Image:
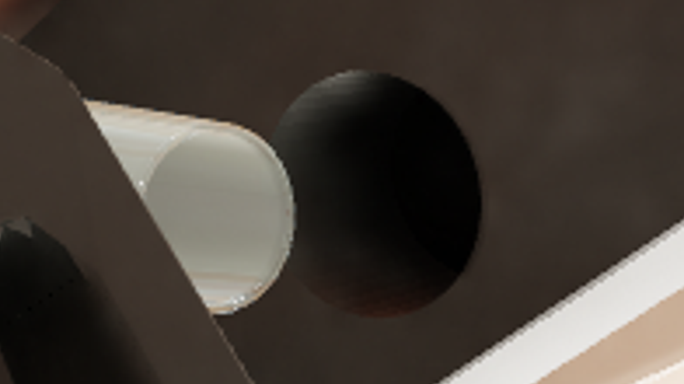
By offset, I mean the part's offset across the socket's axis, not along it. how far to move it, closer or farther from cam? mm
closer, 1.9 mm

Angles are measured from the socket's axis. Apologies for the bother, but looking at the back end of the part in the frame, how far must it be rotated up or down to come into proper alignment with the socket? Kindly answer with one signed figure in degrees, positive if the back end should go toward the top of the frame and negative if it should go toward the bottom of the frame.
-9°
